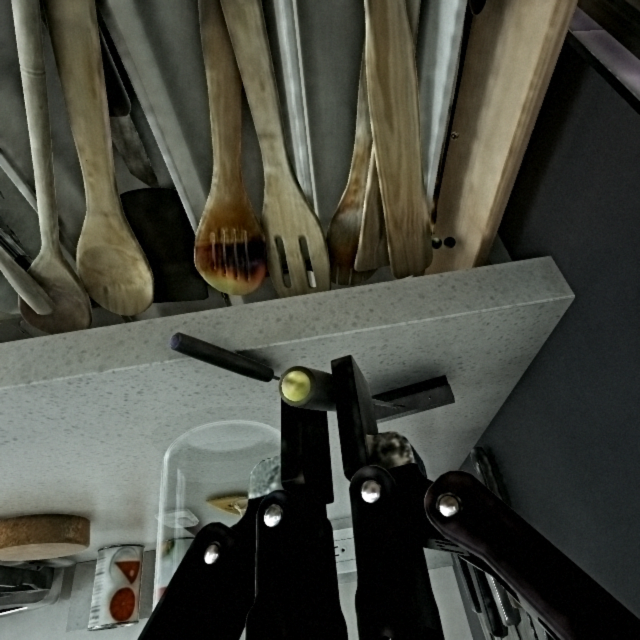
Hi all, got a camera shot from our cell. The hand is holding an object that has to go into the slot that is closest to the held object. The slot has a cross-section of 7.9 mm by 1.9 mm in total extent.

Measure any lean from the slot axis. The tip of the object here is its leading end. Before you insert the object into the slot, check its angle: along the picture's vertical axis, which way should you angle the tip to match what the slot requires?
Down
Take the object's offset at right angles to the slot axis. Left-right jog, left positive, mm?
3 mm
